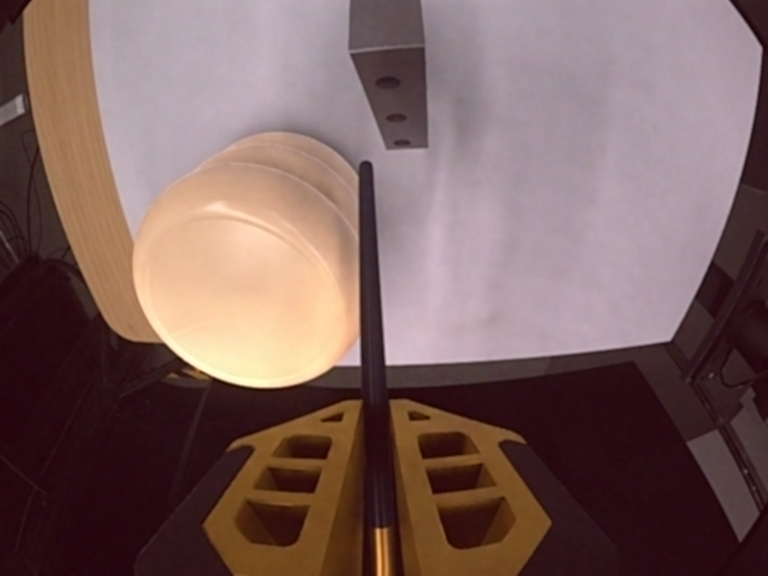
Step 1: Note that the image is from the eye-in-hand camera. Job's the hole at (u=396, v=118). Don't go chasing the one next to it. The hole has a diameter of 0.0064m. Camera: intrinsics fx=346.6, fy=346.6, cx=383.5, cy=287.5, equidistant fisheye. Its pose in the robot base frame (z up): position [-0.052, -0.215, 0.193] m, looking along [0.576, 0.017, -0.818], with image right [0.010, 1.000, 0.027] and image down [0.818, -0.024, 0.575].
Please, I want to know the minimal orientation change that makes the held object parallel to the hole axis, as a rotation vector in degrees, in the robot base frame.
[1, 8, -1]
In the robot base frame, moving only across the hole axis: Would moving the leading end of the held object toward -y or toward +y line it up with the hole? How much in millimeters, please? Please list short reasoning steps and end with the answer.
Move to the right ≈ 9.5 mm, along [-0.01, 1.00, 0.02]
Move away from the viewer ≈ -2.0 mm, along [0.54, 0.02, -0.84]
y: 9.5 × 1.0 + -2.0 × 0.02 = 9.5 mm
Final answer: 9.5 mm +y
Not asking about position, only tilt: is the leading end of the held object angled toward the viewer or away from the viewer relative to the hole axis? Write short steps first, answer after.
If it were straight, the held object would be seen about 71° from end-on
It's seen about 63° from end-on
Its rear end leans 71 - 63 = 8° toward the viewer, so its leading end points away from the viewer
Final answer: away
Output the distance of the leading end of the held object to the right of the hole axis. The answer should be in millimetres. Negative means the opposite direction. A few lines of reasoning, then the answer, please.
Leading end at (365, 161), hole at (396, 118)
Gap along the axis ≈ 13.4 mm
Pushed straight in, it lands at (365, 121)
Its miss has a component of 31.1 px to the left
Scale that way ≈ 3.26 px/mm
Offset = 31.1 / 3.26 = 9.5 mm
Final answer: -9.5
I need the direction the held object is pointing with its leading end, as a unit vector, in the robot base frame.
[-0.75, -0.02, -0.66]
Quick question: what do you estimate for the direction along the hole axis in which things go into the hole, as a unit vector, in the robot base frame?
[-0.84, 0.00, -0.54]
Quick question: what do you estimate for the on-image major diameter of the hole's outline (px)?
21
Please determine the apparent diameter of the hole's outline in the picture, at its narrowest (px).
9
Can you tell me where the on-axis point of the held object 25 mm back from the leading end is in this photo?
(368, 240)
